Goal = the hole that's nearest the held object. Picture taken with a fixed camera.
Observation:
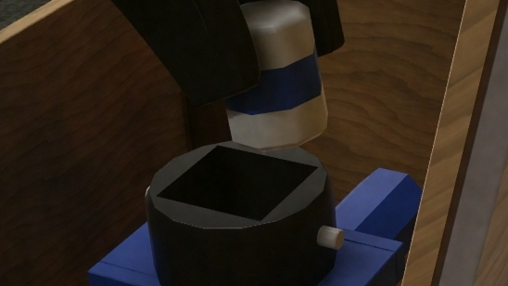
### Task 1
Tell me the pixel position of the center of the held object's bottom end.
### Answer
[282, 134]
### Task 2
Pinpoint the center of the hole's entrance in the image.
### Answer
[238, 181]
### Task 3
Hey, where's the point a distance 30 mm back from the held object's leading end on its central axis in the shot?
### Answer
[258, 12]
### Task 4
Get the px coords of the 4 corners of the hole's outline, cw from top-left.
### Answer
[154, 196], [217, 144], [319, 167], [260, 221]
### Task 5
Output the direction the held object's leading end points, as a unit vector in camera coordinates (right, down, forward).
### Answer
[0.17, 0.91, 0.38]
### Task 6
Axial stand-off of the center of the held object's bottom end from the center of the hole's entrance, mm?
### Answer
18.3 mm
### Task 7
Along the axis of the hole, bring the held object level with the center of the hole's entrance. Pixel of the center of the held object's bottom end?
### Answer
[288, 201]
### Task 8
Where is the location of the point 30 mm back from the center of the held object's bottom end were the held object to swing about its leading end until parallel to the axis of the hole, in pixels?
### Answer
[271, 15]
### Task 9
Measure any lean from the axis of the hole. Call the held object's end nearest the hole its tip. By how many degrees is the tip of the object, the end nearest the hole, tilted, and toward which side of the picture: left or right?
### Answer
6° to the right
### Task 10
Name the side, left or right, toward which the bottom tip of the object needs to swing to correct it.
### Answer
left
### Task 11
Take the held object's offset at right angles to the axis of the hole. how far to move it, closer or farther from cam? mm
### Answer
farther, 12.3 mm
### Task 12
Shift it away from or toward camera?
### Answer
Away
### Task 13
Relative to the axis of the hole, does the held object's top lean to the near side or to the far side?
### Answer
far side
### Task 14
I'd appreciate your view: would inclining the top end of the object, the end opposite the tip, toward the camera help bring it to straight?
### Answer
Yes
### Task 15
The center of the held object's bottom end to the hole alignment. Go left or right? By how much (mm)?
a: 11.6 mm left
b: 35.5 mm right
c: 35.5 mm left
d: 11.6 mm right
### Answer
a
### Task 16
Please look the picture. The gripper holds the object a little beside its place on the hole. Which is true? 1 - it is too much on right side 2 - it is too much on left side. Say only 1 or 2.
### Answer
1
